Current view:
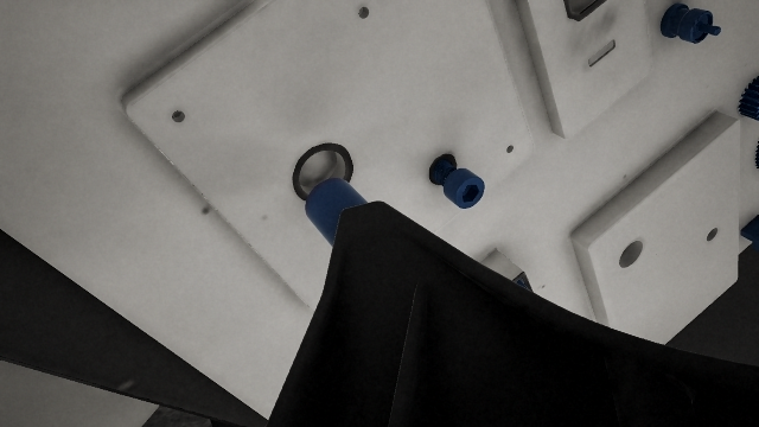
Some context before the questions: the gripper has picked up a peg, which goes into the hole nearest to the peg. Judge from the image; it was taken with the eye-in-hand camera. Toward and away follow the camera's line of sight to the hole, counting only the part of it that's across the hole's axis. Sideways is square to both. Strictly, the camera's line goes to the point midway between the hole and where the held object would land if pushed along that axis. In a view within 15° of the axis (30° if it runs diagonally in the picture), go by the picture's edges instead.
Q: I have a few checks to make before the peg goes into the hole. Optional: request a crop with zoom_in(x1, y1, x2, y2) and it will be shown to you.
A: zoom_in(240, 90, 410, 260)
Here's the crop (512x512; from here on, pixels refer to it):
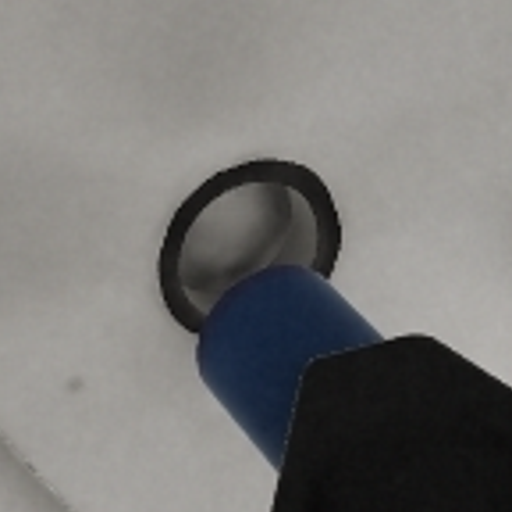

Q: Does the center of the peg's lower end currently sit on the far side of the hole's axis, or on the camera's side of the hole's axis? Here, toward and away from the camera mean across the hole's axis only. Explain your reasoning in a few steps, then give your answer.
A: Leading end at (267, 334), hole at (251, 254)
Gap along the axis ≈ 19.9 mm
Pushed straight in, it lands at (192, 250)
Its miss has a component of 42.7 px towards the camera
Scale that way ≈ 7.62 px/mm
Offset = 42.7 / 7.62 = 5.6 mm
=> camera's side

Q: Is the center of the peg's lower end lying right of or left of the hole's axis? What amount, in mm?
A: 4.5 mm left

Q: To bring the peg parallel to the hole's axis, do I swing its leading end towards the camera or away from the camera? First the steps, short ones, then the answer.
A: Leading end at (267, 334)
10 mm back along its center line: (314, 385)
If it were straight, that would be at (310, 382)
The difference has a component of 5.9 px away from the camera
At about 8.09 px/mm, that's 5.9 / 8.09 = 0.7 mm
Its back end leans asin(0.7 / 10) = 4° that way, so its leading end points towards the camera
=> away

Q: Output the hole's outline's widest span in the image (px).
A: 155

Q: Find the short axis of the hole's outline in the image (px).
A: 127

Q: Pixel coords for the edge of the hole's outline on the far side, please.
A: (293, 300)

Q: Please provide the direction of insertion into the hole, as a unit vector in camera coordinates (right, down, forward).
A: [-0.47, -0.47, 0.74]

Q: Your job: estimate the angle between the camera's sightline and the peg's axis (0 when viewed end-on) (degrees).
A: 42

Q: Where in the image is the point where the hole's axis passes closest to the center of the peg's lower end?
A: (329, 336)
